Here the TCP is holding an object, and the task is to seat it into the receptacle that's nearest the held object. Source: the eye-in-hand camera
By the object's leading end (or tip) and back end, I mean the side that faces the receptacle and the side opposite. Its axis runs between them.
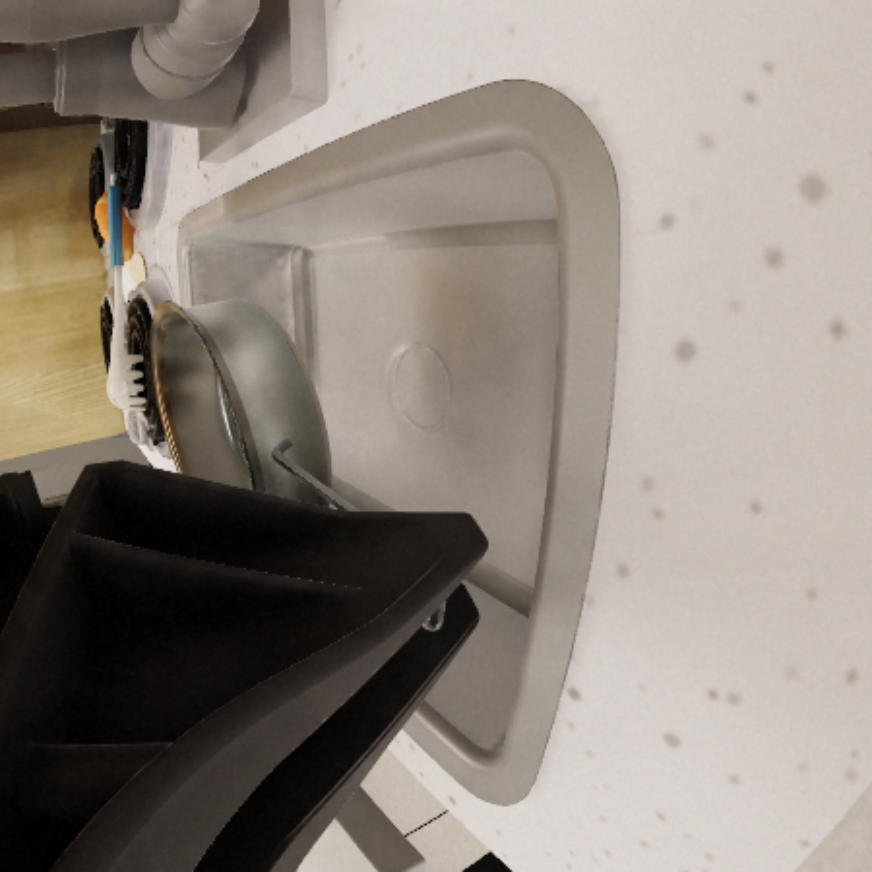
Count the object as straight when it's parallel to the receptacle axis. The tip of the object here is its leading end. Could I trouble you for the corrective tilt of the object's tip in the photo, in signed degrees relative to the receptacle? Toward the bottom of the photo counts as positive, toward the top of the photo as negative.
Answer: +6°
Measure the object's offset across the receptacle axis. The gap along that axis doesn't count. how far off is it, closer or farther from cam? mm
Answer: closer, 7 mm
